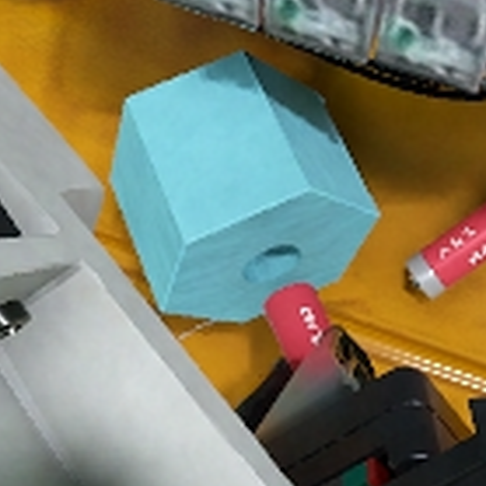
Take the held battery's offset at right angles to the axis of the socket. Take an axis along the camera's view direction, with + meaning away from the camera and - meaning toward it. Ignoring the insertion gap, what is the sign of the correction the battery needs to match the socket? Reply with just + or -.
-
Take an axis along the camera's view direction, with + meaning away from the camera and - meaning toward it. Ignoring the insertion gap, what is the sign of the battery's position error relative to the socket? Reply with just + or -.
+
